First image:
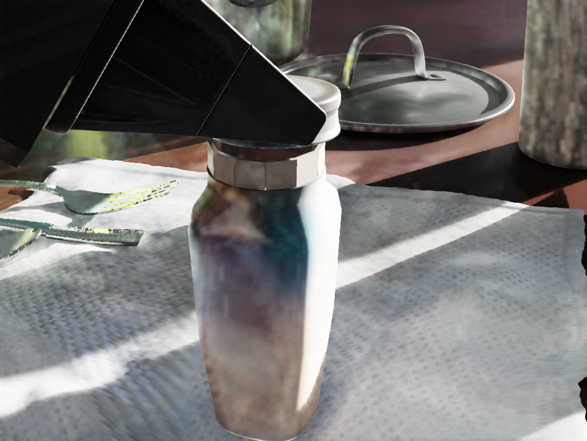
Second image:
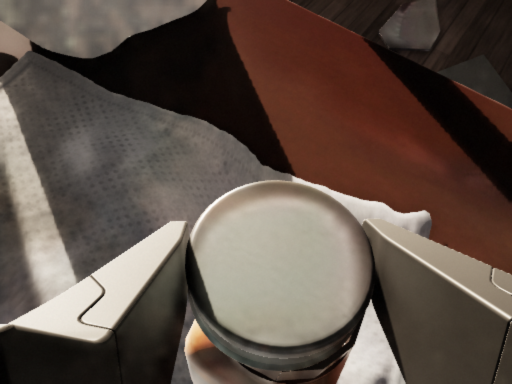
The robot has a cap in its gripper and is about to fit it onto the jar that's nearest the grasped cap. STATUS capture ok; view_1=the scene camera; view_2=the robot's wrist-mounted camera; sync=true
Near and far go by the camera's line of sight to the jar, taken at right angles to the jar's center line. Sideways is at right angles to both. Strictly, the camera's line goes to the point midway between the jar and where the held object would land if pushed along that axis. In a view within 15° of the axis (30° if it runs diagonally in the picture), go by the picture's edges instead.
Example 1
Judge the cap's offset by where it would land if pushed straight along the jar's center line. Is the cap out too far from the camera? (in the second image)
Yes

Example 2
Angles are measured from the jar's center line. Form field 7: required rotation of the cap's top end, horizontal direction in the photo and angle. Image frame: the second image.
Right, 3.6°

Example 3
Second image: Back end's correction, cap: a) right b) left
a

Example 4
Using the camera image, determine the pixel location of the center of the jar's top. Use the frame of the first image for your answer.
[266, 140]

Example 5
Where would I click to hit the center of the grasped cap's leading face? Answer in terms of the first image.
[272, 129]

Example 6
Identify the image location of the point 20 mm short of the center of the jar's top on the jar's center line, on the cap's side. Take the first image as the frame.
[266, 77]

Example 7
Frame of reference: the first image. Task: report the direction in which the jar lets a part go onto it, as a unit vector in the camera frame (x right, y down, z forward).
[-0.01, 0.90, 0.43]

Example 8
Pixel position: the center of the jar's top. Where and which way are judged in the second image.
[292, 294]

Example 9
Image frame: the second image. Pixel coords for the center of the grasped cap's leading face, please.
[276, 280]

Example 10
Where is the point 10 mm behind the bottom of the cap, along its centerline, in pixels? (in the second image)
[279, 261]

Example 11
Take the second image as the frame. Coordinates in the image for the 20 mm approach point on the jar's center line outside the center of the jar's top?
[309, 258]

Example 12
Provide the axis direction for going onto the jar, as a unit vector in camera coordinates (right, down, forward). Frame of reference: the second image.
[-0.11, 0.56, 0.82]

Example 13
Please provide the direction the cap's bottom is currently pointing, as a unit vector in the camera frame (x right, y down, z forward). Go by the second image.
[-0.05, 0.57, 0.82]

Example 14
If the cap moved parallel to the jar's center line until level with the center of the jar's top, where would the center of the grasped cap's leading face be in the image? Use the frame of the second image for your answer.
[274, 283]

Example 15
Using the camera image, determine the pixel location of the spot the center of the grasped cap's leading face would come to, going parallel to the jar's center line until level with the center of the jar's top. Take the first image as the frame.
[272, 135]
